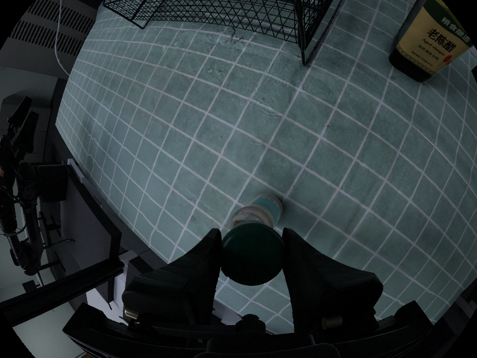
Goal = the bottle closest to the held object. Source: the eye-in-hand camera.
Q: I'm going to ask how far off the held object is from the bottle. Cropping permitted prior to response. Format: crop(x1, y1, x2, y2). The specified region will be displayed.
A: crop(200, 190, 320, 310)
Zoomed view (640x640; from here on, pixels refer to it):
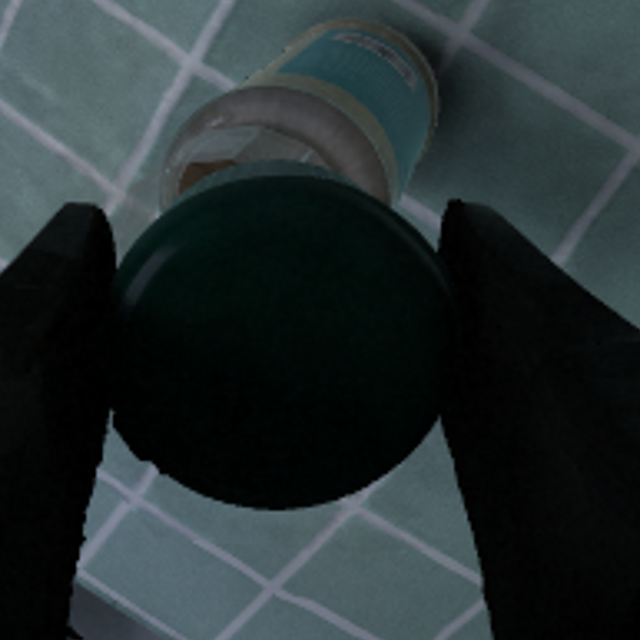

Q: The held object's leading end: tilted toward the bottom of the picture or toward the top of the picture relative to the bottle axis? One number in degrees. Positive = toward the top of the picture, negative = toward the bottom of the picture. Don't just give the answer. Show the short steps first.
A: Leading end at (274,292)
20 mm back along its center line: (275,352)
If it were straight, that would be at (223,367)
The difference has a component of 18.1 px toward the top of the picture
At about 8.43 px/mm, that's 18.1 / 8.43 = 2.1 mm
Its back end leans asin(2.1 / 20) = 6° that way, so its leading end points toward the bottom of the picture
=> -6

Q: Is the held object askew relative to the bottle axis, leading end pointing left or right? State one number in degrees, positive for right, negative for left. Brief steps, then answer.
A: Leading end at (274,292)
20 mm back along its center line: (275,352)
If it were straight, that would be at (223,367)
The difference has a component of 49.2 px right
At about 9.56 px/mm, that's 49.2 / 9.56 = 5.1 mm
Its back end leans asin(5.1 / 20) = 15° that way, so its leading end points left
=> -15

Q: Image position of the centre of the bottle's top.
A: (221,262)

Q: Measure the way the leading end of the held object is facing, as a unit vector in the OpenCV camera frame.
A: [0.07, 0.03, 1.00]

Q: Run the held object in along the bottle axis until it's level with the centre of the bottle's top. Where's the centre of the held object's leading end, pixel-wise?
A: (291,267)
